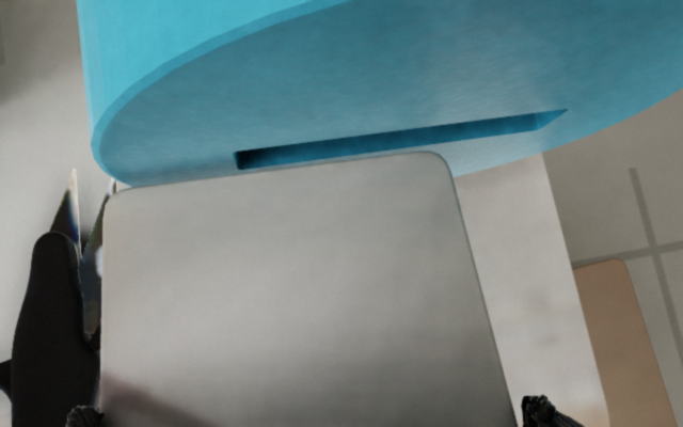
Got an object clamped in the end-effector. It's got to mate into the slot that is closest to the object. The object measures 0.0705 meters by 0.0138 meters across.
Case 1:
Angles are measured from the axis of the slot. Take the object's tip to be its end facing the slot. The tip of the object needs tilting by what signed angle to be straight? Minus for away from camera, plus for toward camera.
+14°

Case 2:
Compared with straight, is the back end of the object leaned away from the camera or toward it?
Toward the camera

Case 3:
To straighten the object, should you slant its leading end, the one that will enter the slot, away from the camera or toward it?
toward

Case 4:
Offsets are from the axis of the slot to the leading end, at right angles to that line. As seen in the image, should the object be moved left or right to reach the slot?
Right

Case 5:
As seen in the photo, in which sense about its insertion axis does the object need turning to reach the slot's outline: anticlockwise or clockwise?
clockwise

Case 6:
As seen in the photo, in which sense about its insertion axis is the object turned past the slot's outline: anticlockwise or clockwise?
anticlockwise

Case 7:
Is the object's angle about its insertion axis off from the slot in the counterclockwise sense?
Yes.
